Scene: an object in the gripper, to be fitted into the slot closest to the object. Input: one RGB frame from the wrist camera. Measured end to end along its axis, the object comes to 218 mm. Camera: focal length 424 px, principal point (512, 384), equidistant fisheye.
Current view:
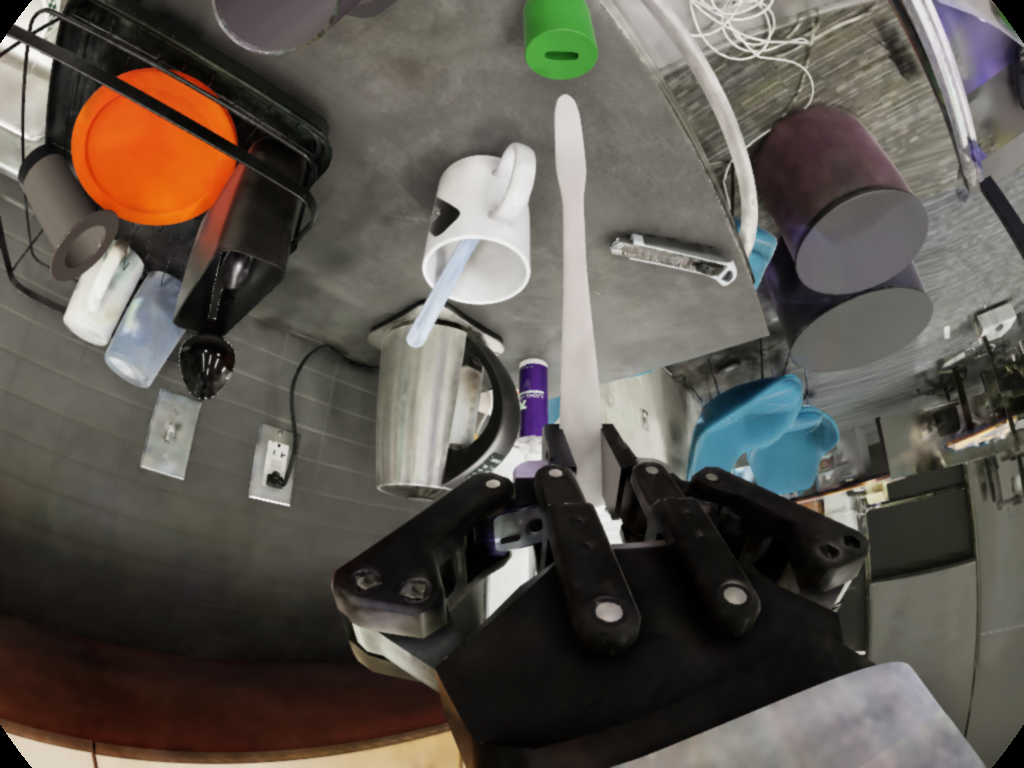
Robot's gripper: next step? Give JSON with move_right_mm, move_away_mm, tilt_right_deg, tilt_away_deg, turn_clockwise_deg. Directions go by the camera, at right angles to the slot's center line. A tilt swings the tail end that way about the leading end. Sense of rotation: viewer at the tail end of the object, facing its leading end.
{"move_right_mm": 0.1, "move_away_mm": -4.3, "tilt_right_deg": 0, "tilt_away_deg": 9, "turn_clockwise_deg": 0}
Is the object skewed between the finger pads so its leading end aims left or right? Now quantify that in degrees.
Right, 1 deg
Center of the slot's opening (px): (561, 56)
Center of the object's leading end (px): (565, 95)
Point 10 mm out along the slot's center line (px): (562, 66)
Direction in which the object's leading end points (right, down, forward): [0.02, -0.97, 0.24]
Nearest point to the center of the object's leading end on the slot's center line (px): (565, 90)
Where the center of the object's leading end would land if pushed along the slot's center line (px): (561, 60)
